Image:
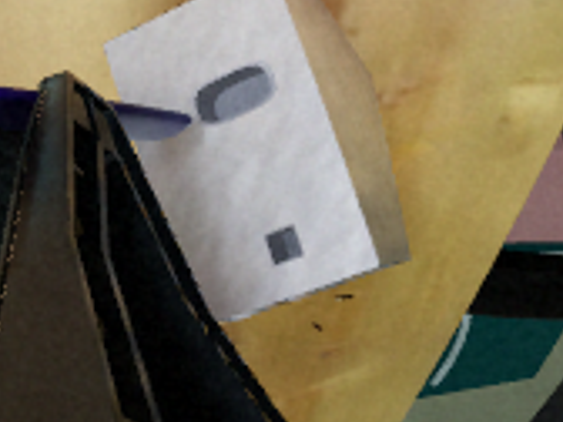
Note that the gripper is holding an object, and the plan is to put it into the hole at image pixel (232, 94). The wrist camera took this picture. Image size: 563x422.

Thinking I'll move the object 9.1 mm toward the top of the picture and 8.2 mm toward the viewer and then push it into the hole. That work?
Not yet. Tilt the object's rear end 4 degrees away from the viewer, pivoting on its leading end. Then make that move, and slide it straight in.
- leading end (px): (174, 128)
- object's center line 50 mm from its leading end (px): (54, 114)
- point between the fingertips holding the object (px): (36, 118)
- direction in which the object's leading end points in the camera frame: [0.49, 0.05, 0.87]
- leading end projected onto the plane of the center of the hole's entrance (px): (187, 130)
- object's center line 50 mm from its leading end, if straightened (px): (36, 105)
